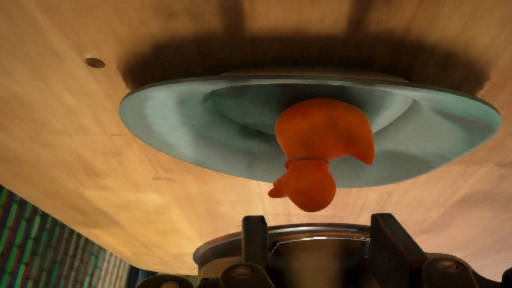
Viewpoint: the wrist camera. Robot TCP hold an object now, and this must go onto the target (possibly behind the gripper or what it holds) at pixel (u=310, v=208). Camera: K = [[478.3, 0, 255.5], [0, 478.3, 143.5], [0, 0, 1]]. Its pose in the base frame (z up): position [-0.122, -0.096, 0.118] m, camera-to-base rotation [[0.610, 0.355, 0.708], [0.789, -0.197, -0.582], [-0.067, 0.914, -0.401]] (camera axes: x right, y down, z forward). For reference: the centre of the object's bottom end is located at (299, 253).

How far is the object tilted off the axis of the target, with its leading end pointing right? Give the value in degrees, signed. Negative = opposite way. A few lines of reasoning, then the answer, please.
Leading end at (299, 253)
10 mm back along its center line: (300, 275)
If it were straight, that would be at (298, 275)
The difference has a component of 2.4 px right
At about 2.26 px/mm, that's 2.4 / 2.26 = 1.1 mm
Its rear end leans asin(1.1 / 10) = 6° that way, so its leading end points left
Answer: -6
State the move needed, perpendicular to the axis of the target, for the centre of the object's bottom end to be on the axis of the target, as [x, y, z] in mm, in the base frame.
[1.2, 5.0, 0.0]
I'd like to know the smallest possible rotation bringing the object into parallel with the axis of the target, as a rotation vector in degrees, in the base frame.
[6, -1, 0]
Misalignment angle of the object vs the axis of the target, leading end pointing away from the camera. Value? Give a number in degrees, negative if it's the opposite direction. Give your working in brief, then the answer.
If it were straight, the object would be seen about 79° from end-on
It's seen about 77° from end-on
Its rear end leans 79 - 77 = 2° closer to the camera, so its leading end points farther from the camera
Answer: 2
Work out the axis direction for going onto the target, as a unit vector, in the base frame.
[0.00, 0.00, -1.00]
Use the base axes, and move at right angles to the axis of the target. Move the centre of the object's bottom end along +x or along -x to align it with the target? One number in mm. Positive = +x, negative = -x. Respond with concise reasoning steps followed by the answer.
Move right ≈ 4.8 mm, along [0.54, 0.84, 0.00]
Move farther from the camera ≈ -1.7 mm, along [0.84, -0.54, 0.00]
x: 4.8 × 0.54 + -1.7 × 0.84 = 1.2 mm
Answer: 1.2
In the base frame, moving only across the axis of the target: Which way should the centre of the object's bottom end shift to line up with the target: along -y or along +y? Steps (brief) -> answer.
Move right ≈ 4.8 mm, along [0.54, 0.84, 0.00]
Move farther from the camera ≈ -1.7 mm, along [0.84, -0.54, 0.00]
y: 4.8 × 0.84 + -1.7 × -0.54 = 5.0 mm
Answer: +y
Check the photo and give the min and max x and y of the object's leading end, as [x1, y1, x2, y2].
[192, 220, 407, 274]
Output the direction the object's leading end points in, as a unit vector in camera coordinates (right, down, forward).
[-0.04, -0.89, 0.44]
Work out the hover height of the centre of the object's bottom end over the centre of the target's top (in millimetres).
20.5 mm
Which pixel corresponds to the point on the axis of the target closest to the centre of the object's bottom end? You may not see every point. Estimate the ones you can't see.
(309, 252)
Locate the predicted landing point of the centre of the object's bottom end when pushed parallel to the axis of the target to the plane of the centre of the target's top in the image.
(300, 209)
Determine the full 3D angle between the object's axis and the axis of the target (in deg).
7°
